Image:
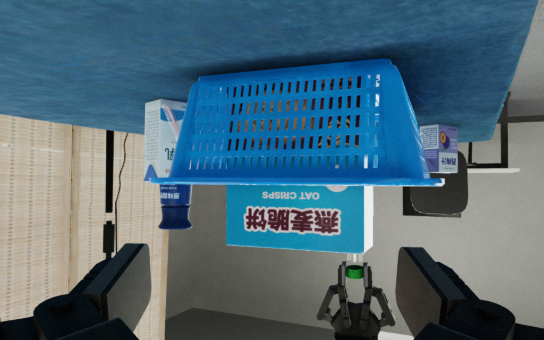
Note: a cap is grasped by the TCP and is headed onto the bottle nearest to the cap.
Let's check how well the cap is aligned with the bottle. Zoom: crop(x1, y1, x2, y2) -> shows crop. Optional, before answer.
crop(310, 220, 410, 320)
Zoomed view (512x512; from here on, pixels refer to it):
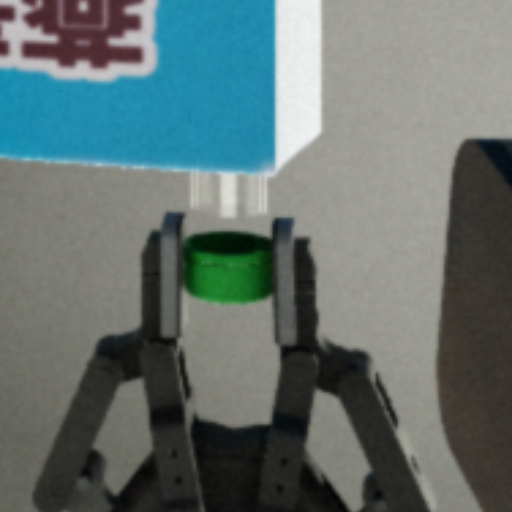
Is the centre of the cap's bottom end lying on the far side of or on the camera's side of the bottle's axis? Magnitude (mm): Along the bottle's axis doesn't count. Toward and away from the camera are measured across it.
Can't tell exactly from this view: somewhere between 16.0 mm to the camera's side and 5.0 mm to the far side. I'd look again from closer, or from another side.
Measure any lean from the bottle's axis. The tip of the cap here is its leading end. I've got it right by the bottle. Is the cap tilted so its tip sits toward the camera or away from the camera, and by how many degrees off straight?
Tip toward the camera, 4°
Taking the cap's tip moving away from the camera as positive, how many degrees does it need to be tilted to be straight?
4°
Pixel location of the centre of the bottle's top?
(228, 210)
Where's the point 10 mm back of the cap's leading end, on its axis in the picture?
(229, 272)
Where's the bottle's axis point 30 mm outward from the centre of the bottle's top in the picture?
(228, 300)
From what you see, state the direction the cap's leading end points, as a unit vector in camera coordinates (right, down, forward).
[-0.03, -1.00, -0.04]
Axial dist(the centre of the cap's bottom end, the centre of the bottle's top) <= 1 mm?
No
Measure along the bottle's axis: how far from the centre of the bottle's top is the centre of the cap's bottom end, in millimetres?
11.1 mm
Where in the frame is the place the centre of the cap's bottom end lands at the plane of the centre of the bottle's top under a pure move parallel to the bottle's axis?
(228, 209)
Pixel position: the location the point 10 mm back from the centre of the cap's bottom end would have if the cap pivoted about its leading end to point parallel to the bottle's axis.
(228, 272)
